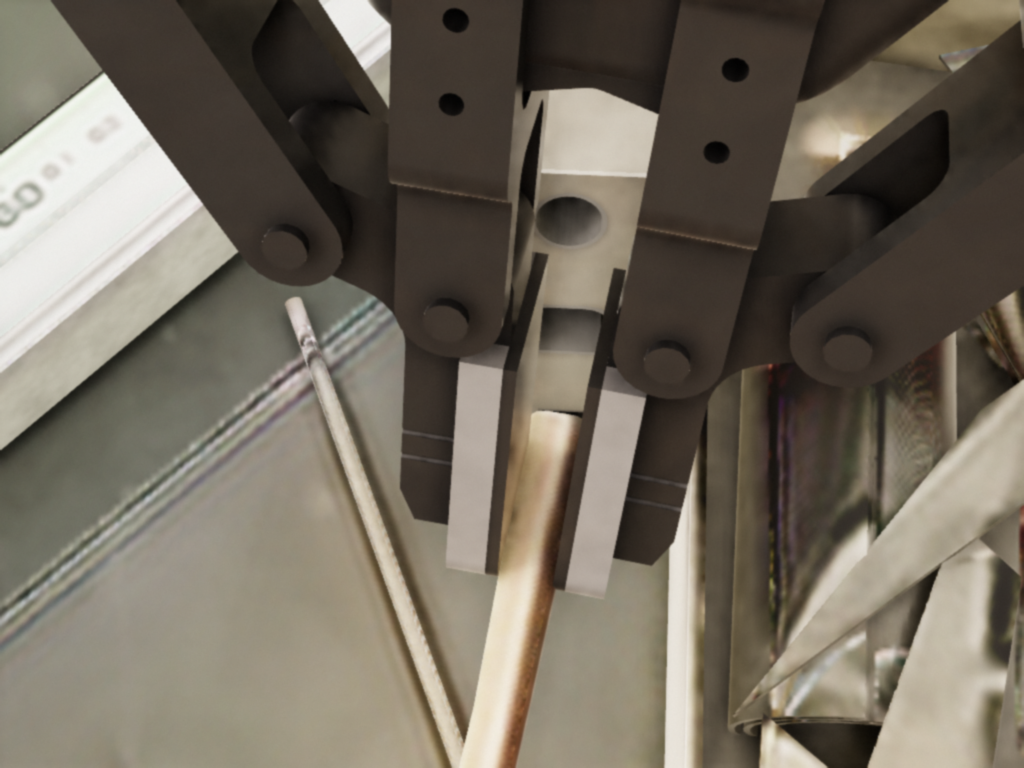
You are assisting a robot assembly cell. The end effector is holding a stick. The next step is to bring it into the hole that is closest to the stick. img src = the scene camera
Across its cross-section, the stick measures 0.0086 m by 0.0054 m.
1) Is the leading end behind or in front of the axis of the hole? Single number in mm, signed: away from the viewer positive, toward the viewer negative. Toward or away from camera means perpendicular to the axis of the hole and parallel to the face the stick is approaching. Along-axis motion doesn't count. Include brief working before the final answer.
Leading end at (560, 422), hole at (564, 329)
Gap along the axis ≈ 15.7 mm
Pushed straight in, it lands at (564, 338)
Its miss has a component of 8.6 px away from the viewer
Scale that way ≈ 4.76 px/mm
Offset = 8.6 / 4.76 = 1.8 mm
So: +1.8
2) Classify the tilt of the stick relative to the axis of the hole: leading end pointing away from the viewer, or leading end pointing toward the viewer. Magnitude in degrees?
away, 1°
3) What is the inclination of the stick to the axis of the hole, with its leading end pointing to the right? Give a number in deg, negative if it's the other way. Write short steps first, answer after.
Leading end at (560, 422)
50 mm back along its center line: (489, 740)
If it were straight, that would be at (542, 750)
The difference has a component of 53.3 px to the left
At about 8.53 px/mm, that's 53.3 / 8.53 = 6.2 mm
Its tail end leans asin(6.2 / 50) = 7° that way, so its leading end points to the right
So: +7
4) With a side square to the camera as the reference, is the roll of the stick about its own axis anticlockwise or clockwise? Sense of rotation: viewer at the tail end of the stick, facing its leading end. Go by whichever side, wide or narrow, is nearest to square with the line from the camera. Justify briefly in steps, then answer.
Across its leading end, its midline runs from (529, 417) to (591, 427)
Square to the camera, that would run from (529, 416) to (590, 429)
So it's rolled about 5° anticlockwise
So: anticlockwise
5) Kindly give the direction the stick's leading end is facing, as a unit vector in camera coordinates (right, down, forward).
[0.18, -0.73, 0.66]
